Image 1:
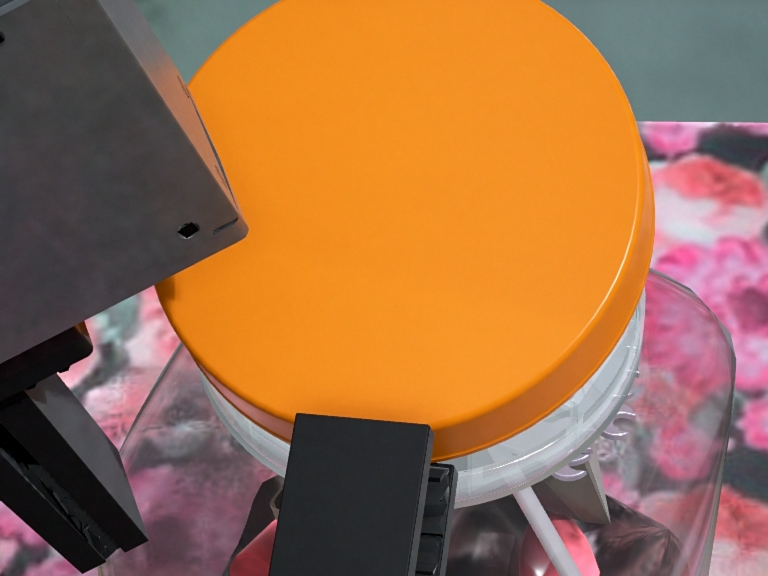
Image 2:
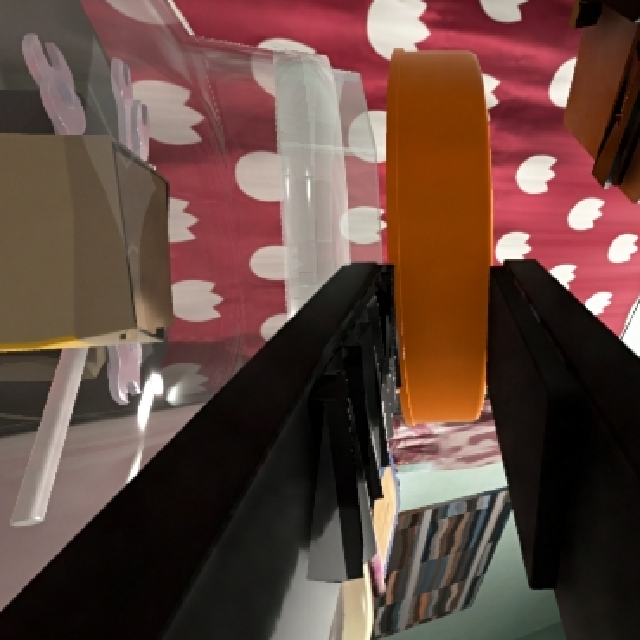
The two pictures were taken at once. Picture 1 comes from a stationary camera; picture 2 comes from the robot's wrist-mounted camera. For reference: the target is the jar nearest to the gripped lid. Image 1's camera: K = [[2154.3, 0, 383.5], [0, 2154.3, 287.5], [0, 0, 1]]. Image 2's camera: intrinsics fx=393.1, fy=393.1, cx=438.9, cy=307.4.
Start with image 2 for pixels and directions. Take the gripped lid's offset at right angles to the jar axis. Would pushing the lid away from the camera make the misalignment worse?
No
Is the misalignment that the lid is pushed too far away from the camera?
No
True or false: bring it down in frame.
True
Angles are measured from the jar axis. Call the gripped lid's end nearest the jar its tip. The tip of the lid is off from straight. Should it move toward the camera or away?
toward
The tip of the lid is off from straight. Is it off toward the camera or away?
away
